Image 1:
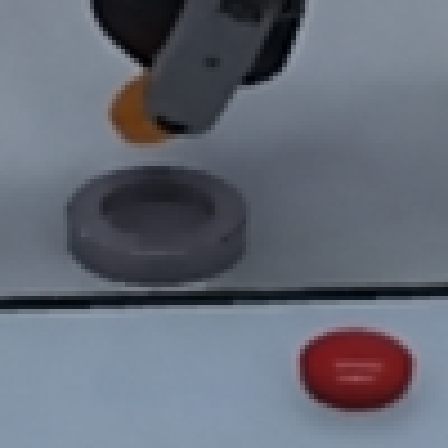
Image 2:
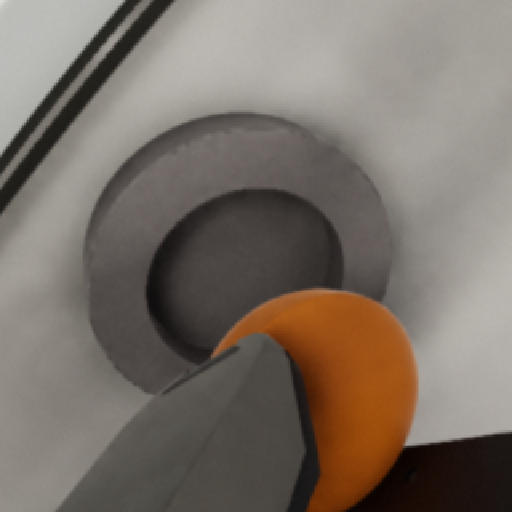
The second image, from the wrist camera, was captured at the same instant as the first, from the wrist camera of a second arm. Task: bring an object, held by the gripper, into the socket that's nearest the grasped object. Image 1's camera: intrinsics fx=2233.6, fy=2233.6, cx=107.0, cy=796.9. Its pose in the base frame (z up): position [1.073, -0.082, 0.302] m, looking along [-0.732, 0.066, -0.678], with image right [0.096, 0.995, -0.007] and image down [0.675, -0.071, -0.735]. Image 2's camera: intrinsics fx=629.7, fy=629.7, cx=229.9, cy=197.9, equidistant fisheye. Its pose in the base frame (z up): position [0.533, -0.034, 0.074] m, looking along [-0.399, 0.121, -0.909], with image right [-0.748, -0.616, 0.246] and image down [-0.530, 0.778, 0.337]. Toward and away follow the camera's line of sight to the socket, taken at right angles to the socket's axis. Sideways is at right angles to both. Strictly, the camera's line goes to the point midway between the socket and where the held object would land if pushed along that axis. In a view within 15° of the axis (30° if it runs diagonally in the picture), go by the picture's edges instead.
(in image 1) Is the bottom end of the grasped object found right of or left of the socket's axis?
Right

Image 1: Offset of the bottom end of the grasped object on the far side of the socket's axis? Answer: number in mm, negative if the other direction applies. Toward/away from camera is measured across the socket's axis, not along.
0

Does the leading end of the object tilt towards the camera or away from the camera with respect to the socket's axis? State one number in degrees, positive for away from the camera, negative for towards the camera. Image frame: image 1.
1

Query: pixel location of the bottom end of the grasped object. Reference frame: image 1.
[166, 115]

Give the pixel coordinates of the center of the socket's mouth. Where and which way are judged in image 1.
[157, 207]

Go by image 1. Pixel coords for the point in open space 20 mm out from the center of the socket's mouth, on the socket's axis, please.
[157, 143]

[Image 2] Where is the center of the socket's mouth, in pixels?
[249, 286]

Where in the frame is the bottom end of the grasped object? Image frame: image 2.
[296, 400]

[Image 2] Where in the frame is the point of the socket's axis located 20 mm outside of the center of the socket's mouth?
[288, 352]

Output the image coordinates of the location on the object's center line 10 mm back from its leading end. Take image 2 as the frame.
[344, 426]

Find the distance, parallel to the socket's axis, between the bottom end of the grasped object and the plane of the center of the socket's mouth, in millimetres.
28 mm

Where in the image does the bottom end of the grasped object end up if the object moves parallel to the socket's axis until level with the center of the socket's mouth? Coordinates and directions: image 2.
[238, 295]

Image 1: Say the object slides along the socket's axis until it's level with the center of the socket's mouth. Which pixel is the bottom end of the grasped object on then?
[165, 207]

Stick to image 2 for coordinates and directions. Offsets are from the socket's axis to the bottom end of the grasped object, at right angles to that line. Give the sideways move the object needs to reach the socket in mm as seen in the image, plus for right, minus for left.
+2 mm
